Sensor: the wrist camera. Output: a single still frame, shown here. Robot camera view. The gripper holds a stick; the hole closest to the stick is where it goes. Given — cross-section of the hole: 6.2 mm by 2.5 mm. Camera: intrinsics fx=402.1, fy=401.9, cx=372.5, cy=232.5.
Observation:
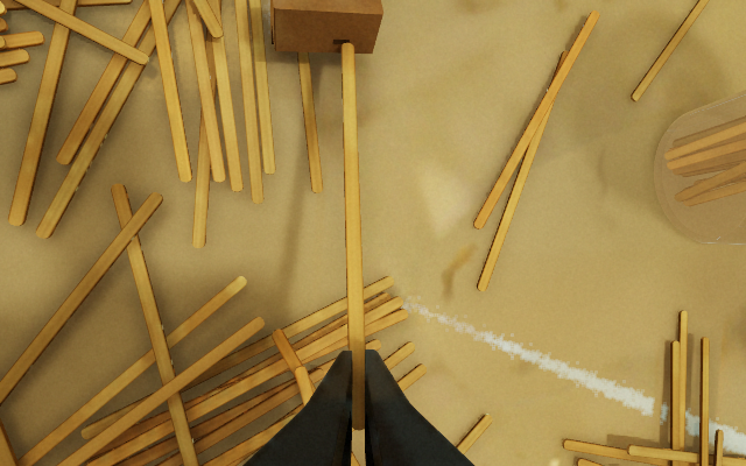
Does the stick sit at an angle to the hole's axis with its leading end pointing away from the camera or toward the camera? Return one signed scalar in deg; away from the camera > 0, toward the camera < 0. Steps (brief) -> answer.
If it were straight, the stick would be seen about 47° from end-on
It's seen about 46° from end-on
Its rear end leans 47 - 46 = 1° toward the camera, so its leading end points away from the camera
Answer: 1
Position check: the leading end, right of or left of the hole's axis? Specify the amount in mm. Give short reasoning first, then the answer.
Leading end at (347, 44), hole at (340, 42)
Gap along the axis ≈ 0.8 mm
Pushed straight in, it lands at (347, 42)
Its miss has a component of 6.2 px right
Scale that way ≈ 2.63 px/mm
Offset = 6.2 / 2.63 = 2.4 mm
Answer: Right, 2.4 mm
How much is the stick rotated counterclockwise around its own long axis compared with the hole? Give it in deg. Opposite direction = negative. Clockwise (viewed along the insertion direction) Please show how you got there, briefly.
Across its leading end, its midline runs from (341, 43) to (353, 44)
Matched to the hole, that would run from (341, 43) to (353, 44)
So it's rolled about 0°
Answer: 0
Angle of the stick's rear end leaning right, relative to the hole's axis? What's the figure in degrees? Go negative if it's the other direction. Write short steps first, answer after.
Leading end at (347, 44)
50 mm back along its center line: (351, 161)
If it were straight, that would be at (367, 160)
The difference has a component of 16.5 px left
At about 2.93 px/mm, that's 16.5 / 2.93 = 5.6 mm
Its rear end leans asin(5.6 / 50) = 6° that way, so its leading end points right
Answer: -6
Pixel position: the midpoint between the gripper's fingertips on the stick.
(358, 367)
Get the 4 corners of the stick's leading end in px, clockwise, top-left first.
(341, 42), (353, 43), (353, 46), (341, 44)
